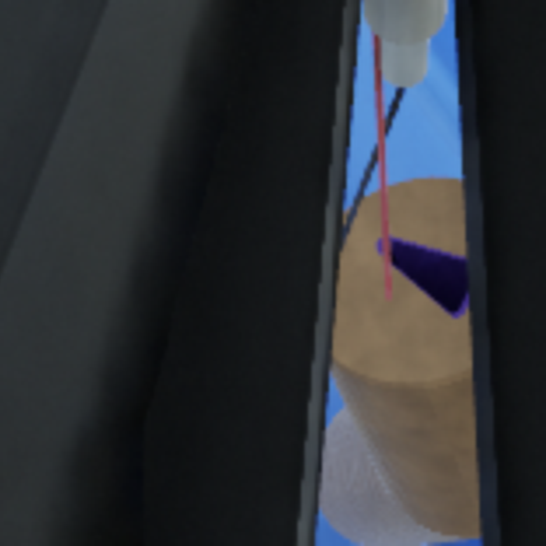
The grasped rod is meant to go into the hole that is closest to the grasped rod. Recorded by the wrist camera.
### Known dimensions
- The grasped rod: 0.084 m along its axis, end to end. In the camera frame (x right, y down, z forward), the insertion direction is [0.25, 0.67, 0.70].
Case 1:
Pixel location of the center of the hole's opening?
(420, 276)
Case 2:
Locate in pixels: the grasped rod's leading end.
(359, 286)
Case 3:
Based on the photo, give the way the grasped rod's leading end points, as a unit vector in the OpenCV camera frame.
[0.02, 0.64, 0.77]
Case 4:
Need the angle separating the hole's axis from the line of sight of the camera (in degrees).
35°
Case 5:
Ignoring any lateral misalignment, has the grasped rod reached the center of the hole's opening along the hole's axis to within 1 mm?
no
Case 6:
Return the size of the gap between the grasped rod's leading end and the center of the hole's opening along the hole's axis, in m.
0.010 m
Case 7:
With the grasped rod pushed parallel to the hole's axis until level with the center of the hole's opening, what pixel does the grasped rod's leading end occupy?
(394, 369)
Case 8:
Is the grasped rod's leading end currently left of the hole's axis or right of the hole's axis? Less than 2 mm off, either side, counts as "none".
left
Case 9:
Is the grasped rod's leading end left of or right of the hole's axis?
left
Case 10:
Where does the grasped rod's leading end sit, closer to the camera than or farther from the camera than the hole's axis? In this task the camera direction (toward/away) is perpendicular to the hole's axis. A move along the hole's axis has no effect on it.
closer
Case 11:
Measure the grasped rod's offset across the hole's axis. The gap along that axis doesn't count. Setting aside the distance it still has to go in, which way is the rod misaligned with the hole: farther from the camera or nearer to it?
Nearer
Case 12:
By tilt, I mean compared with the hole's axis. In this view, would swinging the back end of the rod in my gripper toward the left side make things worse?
No
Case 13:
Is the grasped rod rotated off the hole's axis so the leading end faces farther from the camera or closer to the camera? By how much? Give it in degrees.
farther, 7°
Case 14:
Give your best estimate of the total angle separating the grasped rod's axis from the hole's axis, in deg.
14°
